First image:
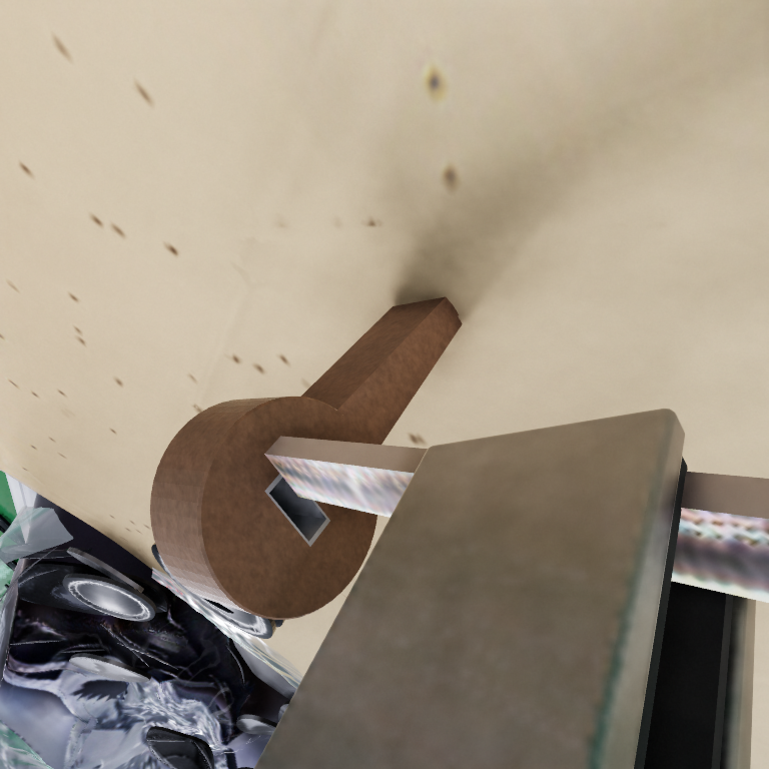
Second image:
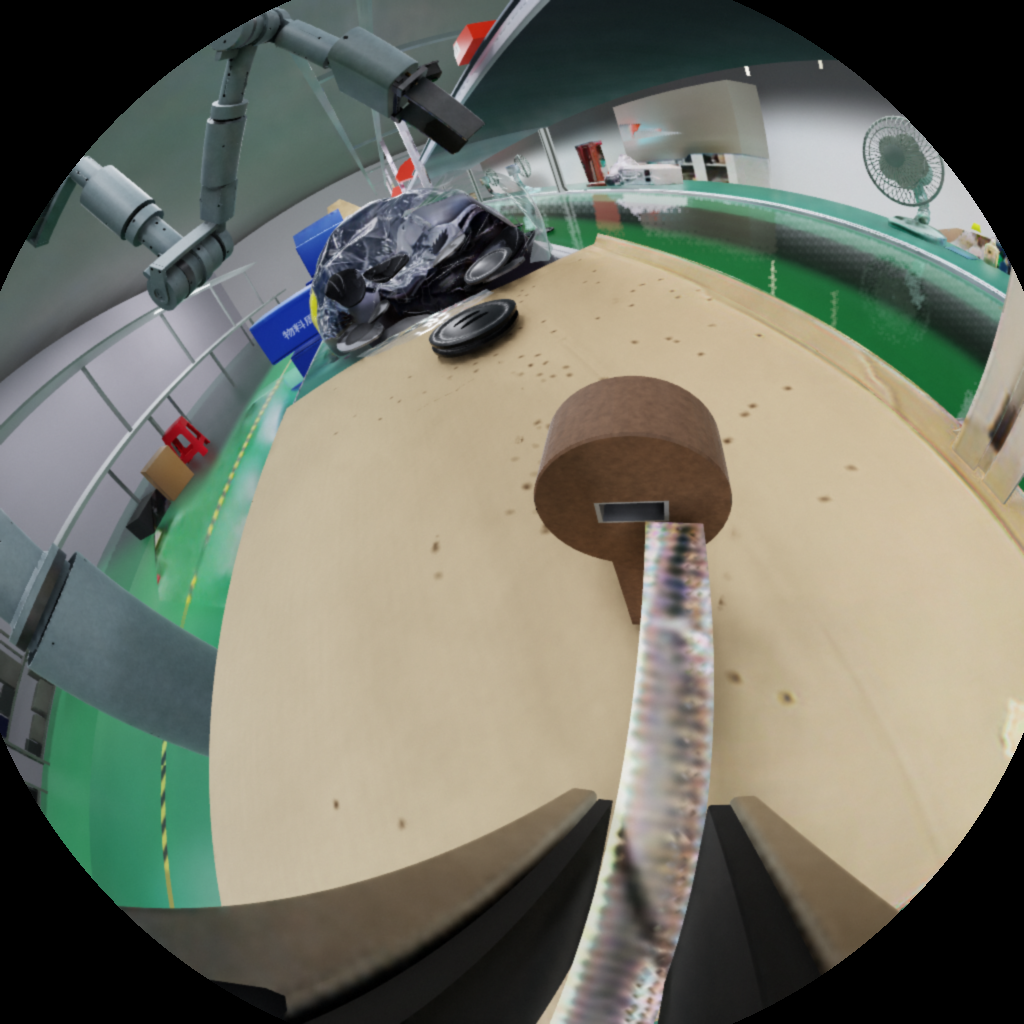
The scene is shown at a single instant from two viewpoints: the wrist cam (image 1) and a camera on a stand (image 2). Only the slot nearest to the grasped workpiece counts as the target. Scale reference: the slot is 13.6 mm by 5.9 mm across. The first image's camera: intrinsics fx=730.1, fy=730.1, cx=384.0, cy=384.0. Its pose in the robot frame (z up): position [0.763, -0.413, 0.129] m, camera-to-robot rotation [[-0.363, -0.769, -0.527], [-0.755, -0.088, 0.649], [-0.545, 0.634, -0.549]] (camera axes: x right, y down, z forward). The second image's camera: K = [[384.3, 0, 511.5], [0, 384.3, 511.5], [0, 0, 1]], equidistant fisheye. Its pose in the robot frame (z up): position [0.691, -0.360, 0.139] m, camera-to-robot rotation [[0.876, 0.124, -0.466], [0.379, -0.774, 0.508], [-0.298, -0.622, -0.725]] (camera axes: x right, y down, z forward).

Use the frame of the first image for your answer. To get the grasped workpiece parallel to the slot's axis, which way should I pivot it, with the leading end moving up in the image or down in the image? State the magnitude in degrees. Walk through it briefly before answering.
Leading end at (287, 466)
50 mm back along its center line: (485, 500)
If it were straight, that would be at (501, 479)
The difference has a component of 22.1 px down in the image
At about 7.46 px/mm, that's 22.1 / 7.46 = 3.0 mm
Its tail end leans asin(3.0 / 50) = 3° that way, so its leading end points up in the image
So: down, 3 deg
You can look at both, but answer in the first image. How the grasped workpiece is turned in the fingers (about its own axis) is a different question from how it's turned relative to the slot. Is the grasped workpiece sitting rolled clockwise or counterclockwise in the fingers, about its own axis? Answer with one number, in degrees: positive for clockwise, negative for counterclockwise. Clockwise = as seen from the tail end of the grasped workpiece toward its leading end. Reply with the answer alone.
-1
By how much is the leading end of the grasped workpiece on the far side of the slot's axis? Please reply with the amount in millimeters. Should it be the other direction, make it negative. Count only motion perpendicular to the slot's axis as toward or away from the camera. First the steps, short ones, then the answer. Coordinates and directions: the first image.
The first image: leading end at (287, 466), slot at (298, 506)
The second image: leading end at (674, 527), slot at (632, 512)
Let g be the gap along the axis, d the offset away from the first image's camera, and s the offset downward in the first image
s ≈ -7.3 mm
In the first image it looks -3.1 mm out along the axis: 0.6 g + 0.8 d + 0.03 s = -3.1
In the second image it looks 9.0 mm across the axis (right is positive): -0.7 d - 0.72 s = 9.0
Solving: g = 2.3 mm, d = -5.3 mm
So: -5.3
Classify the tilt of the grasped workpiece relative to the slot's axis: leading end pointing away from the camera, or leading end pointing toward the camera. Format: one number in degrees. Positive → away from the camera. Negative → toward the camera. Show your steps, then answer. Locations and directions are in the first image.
If it were straight, the grasped workpiece would be seen about 36° from end-on
It's seen about 32° from end-on
Its tail end leans 36 - 32 = 4° toward the camera, so its leading end points away from the camera
So: 4
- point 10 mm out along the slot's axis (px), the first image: (331, 510)
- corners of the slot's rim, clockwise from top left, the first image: (288, 470), (326, 518), (309, 541), (269, 493)
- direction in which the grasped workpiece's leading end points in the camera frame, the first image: [-0.63, 0.00, 0.78]
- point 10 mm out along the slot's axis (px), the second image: (630, 552)
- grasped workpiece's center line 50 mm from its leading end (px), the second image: (660, 787)
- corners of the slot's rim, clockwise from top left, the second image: (598, 504), (664, 502), (664, 520), (602, 521)
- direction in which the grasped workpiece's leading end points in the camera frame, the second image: [0.24, -0.73, 0.64]
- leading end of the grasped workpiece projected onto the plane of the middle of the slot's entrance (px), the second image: (674, 517)
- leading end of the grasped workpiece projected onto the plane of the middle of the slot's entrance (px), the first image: (279, 465)
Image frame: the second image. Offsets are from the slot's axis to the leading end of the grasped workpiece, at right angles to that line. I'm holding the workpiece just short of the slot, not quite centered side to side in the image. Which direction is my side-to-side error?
Rightward.
